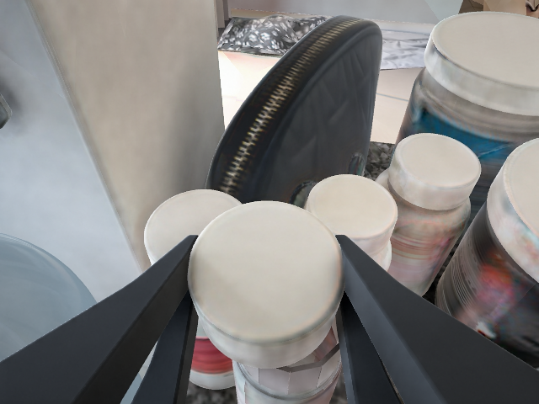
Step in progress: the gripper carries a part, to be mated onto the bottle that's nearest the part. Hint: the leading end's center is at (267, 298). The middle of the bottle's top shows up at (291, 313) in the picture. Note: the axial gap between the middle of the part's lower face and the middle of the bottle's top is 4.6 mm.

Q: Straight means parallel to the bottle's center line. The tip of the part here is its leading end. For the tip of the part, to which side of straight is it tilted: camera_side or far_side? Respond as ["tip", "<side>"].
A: ["tip", "far_side"]

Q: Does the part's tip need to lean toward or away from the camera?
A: It needs to lean toward the camera.

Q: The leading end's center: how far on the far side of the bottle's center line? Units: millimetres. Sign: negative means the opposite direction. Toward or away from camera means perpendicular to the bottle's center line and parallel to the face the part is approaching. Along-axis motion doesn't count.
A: 2

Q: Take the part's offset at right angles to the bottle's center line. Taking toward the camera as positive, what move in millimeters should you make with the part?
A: 2 mm

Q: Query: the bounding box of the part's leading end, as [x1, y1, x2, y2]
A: [199, 239, 334, 369]

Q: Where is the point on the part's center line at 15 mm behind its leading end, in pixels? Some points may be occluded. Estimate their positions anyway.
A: (266, 275)

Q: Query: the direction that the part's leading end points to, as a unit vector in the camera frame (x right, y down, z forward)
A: [0.00, 0.59, 0.81]

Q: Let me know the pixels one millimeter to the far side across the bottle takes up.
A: 3.1

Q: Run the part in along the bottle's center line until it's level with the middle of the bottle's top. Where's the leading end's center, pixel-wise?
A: (266, 305)
